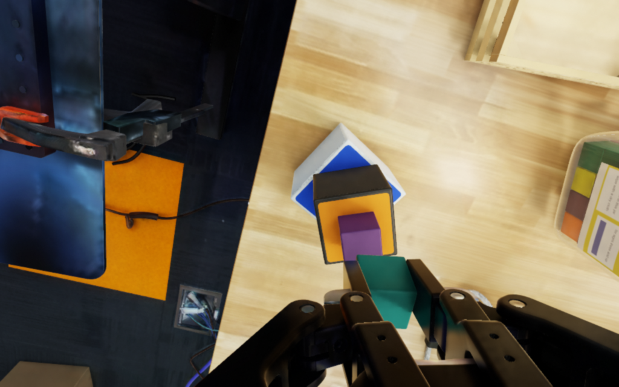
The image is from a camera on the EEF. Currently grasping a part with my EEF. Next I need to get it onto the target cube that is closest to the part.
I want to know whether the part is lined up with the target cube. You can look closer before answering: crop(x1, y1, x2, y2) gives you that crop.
crop(320, 200, 470, 350)
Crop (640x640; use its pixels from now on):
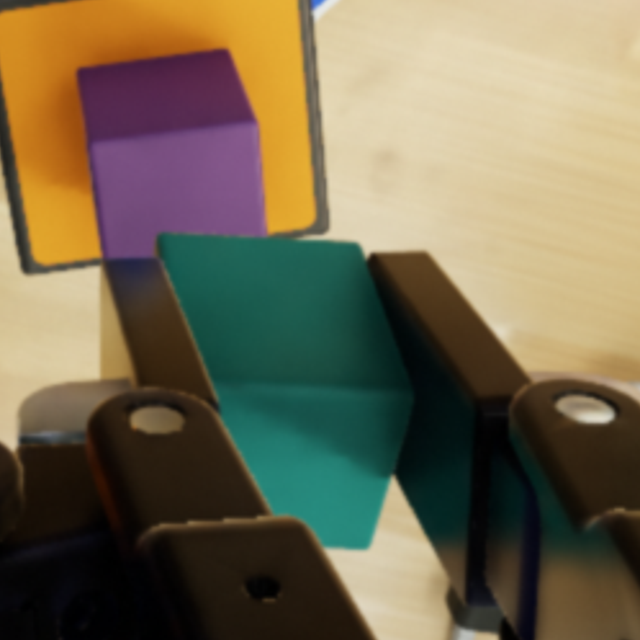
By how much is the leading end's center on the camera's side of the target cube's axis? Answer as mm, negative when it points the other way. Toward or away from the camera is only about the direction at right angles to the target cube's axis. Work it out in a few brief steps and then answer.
Leading end at [242, 311], target cube at [180, 206]
Gap along the axis ≈ 33.5 mm
Pushed straight on, it lands at [200, 171]
Its miss has a component of 28.2 px toward the camera
Scale that way ≈ 5.78 px/mm
Offset = 28.2 / 5.78 = 4.9 mm
So: 4.9
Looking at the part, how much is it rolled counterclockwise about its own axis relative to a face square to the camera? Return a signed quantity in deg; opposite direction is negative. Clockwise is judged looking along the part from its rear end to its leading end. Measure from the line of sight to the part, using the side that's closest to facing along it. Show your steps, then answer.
Across its leading end, its midline runs from [142, 306] to [341, 316]
Square to the camera, that would run from [144, 331] to [342, 290]
So it's rolled about 19° clockwise
So: -19
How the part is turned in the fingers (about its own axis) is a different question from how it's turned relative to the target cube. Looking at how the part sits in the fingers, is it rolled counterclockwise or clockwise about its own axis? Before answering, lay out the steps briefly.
Across its leading end, its midline runs from [142, 306] to [341, 316]
Square in the fingers, that would run from [141, 313] to [343, 309]
So it's rolled about 5° clockwise
So: clockwise
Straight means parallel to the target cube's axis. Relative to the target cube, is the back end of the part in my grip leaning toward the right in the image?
No
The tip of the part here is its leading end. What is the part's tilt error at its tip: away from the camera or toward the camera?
The tip is off by 6° toward the camera.
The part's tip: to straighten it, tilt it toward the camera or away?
Away, by 6°.
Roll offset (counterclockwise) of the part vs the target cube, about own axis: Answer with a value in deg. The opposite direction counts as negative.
-12
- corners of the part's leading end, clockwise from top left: [155, 228], [361, 238], [323, 389], [130, 379]
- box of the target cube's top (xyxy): [86, 120, 271, 287]
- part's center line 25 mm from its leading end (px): [281, 471]
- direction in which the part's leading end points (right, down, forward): [0.01, -0.49, 0.87]
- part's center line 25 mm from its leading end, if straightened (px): [284, 452]
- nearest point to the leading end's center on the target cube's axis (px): [218, 349]
